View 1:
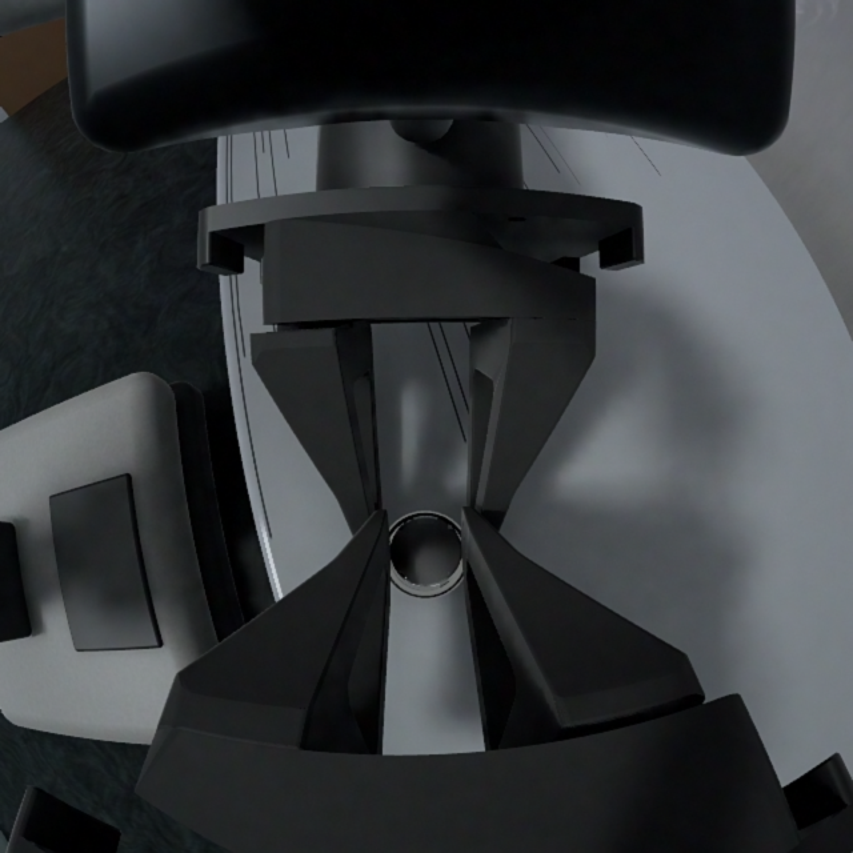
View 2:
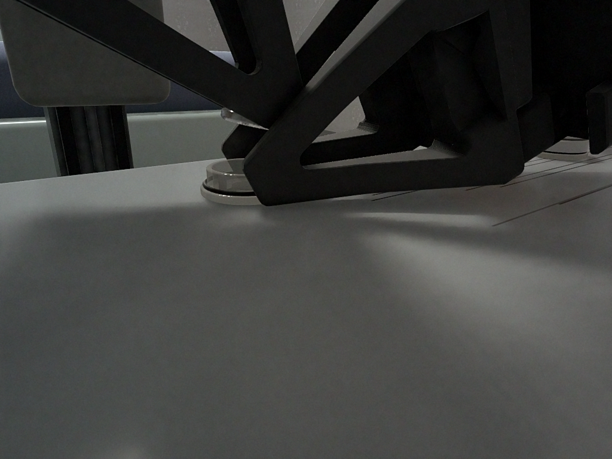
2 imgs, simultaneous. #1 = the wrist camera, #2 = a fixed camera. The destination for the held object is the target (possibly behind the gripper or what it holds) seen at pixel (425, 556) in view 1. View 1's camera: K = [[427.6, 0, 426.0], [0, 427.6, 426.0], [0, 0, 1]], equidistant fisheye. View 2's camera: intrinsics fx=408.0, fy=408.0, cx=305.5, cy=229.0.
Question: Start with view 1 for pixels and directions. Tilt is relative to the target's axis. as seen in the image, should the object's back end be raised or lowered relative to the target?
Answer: it should be lowered.
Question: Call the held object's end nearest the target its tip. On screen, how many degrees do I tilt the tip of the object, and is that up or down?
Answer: 12°, up
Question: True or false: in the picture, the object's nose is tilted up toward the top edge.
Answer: False
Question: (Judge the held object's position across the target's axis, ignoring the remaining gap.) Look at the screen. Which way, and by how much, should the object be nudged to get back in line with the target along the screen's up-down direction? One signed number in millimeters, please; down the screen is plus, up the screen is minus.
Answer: +2.3 mm
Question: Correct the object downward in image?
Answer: Yes
